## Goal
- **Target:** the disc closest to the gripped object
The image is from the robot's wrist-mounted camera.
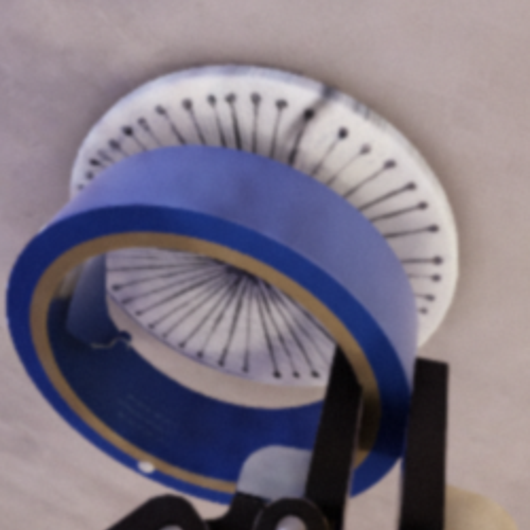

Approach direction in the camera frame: [0.25, -0.57, 0.78]
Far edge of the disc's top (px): [205, 368]
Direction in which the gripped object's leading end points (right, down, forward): [0.27, -0.52, 0.81]

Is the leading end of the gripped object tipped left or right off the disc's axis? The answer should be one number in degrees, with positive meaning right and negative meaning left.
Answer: 2

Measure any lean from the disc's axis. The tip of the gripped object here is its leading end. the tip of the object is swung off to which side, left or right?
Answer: right
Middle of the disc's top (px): [249, 260]

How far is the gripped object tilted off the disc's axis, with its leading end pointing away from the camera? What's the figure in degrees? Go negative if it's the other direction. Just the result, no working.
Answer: 3

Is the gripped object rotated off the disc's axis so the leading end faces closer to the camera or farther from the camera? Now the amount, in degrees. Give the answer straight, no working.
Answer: 3° farther
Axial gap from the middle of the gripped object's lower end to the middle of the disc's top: 11.1 mm
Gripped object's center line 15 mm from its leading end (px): [208, 352]
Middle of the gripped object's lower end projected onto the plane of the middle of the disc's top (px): [239, 280]

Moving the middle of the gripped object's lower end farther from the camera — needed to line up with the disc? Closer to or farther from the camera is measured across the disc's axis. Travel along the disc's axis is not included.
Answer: No

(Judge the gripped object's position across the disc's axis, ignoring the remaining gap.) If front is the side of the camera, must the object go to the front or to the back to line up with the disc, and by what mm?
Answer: To the front, 8.4 mm.
